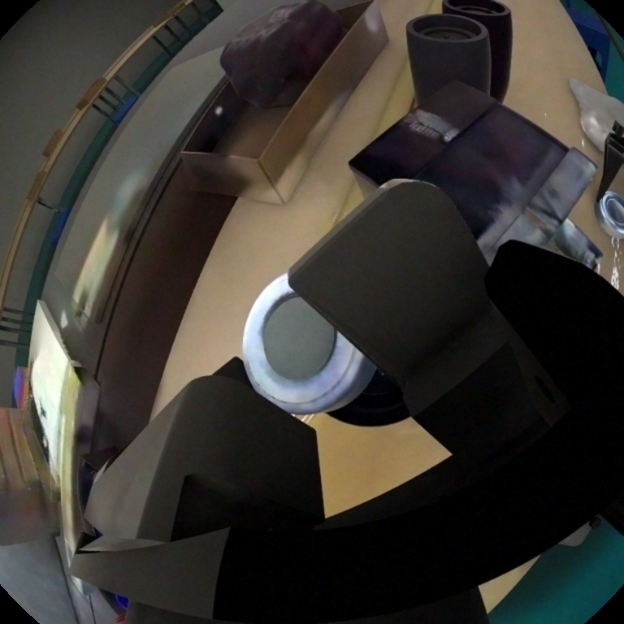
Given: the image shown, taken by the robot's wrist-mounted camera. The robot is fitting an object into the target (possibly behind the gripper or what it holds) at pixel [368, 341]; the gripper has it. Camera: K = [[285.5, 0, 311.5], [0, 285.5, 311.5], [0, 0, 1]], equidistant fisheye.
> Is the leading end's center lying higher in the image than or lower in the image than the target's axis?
Lower
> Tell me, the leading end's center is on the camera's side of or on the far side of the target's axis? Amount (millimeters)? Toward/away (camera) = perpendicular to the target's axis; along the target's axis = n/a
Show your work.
Leading end at x=314, y=342, target at x=368, y=341
Gap along the axis ≈ 5.9 mm
Pushed straight in, it lands at x=319, y=343
Its miss has a component of 45.2 px away from the camera
Scale that way ≈ 2.19 px/mm
Offset = 45.2 / 2.19 = 20.6 mm
Answer: 20.6 mm to the far side
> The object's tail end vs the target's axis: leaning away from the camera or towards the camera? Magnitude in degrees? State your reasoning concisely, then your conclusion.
Leading end at x=314, y=342
10 mm back along its center line: x=302, y=339
If it were straight, that would be at x=305, y=340
The difference has a component of 3.7 px away from the camera
At about 2.29 px/mm, that's 3.7 / 2.29 = 1.6 mm
Its tail end leans asin(1.6 / 10) = 9° that way, so its leading end points towards the camera
Answer: 9° away
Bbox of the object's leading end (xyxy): [261, 276, 381, 412]
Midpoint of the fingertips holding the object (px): x=293, y=324
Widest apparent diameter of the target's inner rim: 143 px
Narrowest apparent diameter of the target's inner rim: 137 px
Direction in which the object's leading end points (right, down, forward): [0.51, 0.23, 0.83]
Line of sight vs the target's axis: 12°
